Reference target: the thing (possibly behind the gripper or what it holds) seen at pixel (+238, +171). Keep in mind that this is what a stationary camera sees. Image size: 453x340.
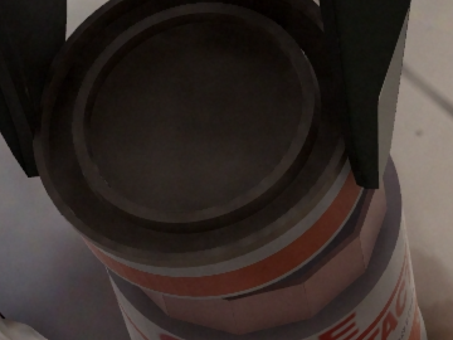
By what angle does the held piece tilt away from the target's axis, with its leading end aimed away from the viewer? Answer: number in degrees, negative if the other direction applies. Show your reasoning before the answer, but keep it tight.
If it were straight, the held piece would be seen about 29° from end-on
It's seen about 33° from end-on
Its top leans 33 - 29 = 4° away from the viewer, so its leading end points toward the viewer
Answer: -4
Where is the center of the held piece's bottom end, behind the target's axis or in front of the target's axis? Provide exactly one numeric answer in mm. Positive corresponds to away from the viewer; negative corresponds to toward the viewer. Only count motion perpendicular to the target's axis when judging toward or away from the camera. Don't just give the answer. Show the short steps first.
Leading end at [217, 156], target at [238, 171]
Gap along the axis ≈ 5.7 mm
Pushed straight on, it lands at [220, 168]
Its miss has a component of 6.6 px away from the viewer
Scale that way ≈ 4.1 px/mm
Offset = 6.6 / 4.1 = 1.6 mm
Answer: 1.6
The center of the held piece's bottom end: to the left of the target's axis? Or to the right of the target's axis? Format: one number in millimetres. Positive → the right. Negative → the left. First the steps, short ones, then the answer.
Leading end at [217, 156], target at [238, 171]
Gap along the axis ≈ 5.7 mm
Pushed straight on, it lands at [220, 168]
Its miss has a component of 17.1 px to the left
Scale that way ≈ 4.66 px/mm
Offset = 17.1 / 4.66 = 3.7 mm
Answer: -3.7
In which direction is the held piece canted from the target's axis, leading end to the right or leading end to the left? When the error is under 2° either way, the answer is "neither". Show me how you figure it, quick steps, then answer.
Leading end at [217, 156]
20 mm back along its center line: [192, 110]
If it were straight, that would be at [205, 111]
The difference has a component of 12.8 px to the left
At about 4.8 px/mm, that's 12.8 / 4.8 = 2.7 mm
Its top leans asin(2.7 / 20) = 8° that way, so its leading end points to the right
Answer: right
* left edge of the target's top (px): [100, 205]
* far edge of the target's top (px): [208, 51]
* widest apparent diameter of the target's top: 282 px
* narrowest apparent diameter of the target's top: 246 px
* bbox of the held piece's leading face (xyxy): [65, 20, 371, 298]
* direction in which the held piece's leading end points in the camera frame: [0.28, 0.47, 0.84]
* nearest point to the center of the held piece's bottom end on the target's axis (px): [235, 158]
